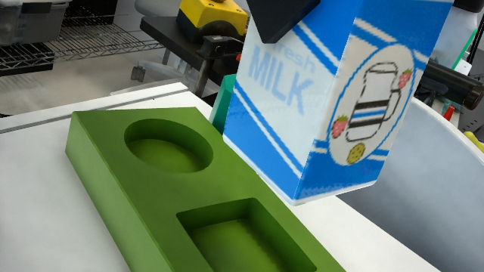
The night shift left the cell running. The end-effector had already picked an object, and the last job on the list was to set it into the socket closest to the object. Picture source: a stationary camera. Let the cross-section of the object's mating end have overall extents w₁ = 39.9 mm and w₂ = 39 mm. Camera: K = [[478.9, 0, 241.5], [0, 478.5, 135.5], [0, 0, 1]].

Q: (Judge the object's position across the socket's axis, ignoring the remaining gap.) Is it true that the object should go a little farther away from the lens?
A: No

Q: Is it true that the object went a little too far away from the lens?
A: Yes

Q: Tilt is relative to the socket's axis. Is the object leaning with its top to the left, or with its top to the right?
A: Top to the left

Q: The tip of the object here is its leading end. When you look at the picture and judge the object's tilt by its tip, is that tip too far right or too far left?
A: The tip is too far right.

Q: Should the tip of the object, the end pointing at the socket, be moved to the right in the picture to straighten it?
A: No

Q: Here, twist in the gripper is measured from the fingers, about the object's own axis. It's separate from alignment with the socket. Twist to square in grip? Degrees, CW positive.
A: -2°

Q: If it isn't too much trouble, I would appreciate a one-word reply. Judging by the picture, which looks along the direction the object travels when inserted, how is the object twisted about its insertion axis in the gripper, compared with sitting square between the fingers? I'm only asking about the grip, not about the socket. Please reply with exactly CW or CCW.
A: CW

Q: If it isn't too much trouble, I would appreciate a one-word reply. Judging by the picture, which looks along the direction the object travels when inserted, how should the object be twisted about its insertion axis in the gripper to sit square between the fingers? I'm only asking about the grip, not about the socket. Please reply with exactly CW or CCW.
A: CCW

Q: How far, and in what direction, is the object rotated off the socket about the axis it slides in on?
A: 2 degrees clockwise

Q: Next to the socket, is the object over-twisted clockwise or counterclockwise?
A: clockwise

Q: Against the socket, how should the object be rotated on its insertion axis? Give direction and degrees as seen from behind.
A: Anticlockwise 2°

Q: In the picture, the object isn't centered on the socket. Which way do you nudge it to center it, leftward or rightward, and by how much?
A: Leftward, 4.0 mm
